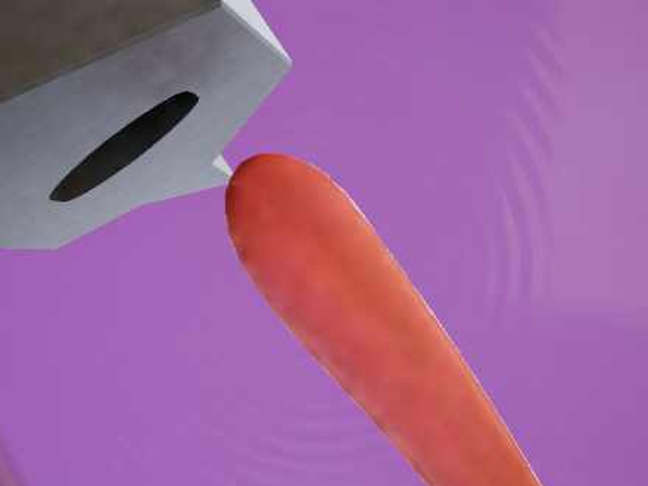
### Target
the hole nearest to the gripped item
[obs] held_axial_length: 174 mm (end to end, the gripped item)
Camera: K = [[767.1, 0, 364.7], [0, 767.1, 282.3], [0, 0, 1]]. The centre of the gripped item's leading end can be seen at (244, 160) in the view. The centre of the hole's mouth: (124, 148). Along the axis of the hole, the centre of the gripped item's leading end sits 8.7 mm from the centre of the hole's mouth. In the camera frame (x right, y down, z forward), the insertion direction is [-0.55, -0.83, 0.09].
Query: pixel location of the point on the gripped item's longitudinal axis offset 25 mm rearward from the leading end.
(343, 303)
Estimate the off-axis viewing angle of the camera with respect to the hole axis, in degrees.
67.4
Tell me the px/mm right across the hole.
7.4
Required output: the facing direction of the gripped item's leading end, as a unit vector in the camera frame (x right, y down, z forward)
[-0.57, -0.82, -0.01]
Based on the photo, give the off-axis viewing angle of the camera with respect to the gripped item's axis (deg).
78.0
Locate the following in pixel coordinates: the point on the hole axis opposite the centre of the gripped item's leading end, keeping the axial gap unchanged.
(158, 200)
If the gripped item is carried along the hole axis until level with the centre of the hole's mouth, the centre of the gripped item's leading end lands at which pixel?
(211, 111)
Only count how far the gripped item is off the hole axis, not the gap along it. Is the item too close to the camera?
No.
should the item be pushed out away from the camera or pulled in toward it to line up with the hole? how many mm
pulled in toward the camera, 4.9 mm
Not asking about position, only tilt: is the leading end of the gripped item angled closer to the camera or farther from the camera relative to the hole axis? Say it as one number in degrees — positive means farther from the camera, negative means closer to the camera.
-5.4
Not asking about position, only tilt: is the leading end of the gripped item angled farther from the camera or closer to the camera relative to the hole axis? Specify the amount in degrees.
5.4° closer
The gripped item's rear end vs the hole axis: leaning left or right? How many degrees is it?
1.6° right
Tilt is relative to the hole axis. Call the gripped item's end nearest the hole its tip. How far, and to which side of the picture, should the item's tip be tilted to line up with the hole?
1.6° to the right
